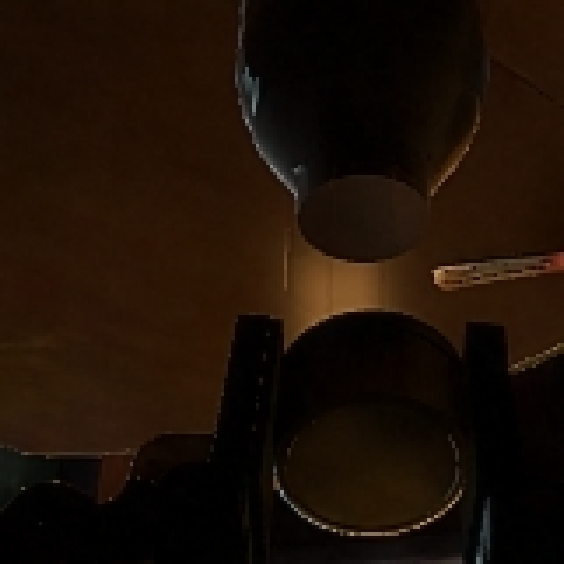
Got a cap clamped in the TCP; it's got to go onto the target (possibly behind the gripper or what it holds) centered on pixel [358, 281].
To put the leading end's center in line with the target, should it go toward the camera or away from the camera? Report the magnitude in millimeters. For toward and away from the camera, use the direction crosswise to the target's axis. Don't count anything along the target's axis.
Toward, 7.5 mm
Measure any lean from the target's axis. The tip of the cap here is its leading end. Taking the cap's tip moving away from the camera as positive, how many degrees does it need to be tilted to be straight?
-18°
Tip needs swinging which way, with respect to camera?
Toward the camera.
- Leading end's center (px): [370, 388]
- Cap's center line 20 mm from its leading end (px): [372, 469]
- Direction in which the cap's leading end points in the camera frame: [-0.01, -0.54, 0.84]
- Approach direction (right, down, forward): [-0.01, -0.78, 0.63]
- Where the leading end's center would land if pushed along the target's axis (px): [369, 306]
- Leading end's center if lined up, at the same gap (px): [359, 365]
